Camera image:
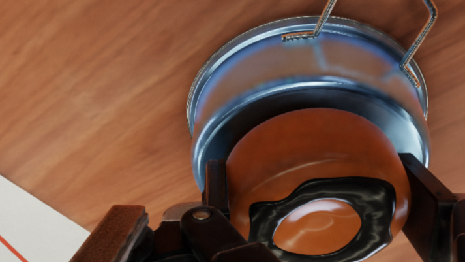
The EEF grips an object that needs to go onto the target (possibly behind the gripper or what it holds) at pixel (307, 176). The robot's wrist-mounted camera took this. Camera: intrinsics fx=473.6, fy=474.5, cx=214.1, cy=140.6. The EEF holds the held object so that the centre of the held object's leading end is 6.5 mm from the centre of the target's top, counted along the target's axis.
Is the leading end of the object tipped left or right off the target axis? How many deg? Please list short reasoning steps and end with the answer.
Leading end at (306, 170)
20 mm back along its center line: (316, 215)
If it were straight, that would be at (310, 216)
The difference has a component of 6.2 px right
At about 3.18 px/mm, that's 6.2 / 3.18 = 1.9 mm
Its tail end leans asin(1.9 / 20) = 5° that way, so its leading end points left
=> Left, 5 degrees
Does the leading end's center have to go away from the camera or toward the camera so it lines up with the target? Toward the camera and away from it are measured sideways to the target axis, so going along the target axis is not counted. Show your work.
Leading end at (306, 170), target at (307, 176)
Gap along the axis ≈ 6.5 mm
Pushed straight on, it lands at (305, 157)
Its miss has a component of 18.5 px toward the camera
Scale that way ≈ 1.88 px/mm
Offset = 18.5 / 1.88 = 9.8 mm
=> Away
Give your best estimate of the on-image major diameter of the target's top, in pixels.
235 px
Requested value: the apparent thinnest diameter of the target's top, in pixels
159 px
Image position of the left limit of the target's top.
(196, 183)
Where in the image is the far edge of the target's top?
(312, 243)
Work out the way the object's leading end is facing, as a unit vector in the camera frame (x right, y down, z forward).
[-0.01, -0.67, 0.74]
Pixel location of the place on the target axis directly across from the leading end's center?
(308, 189)
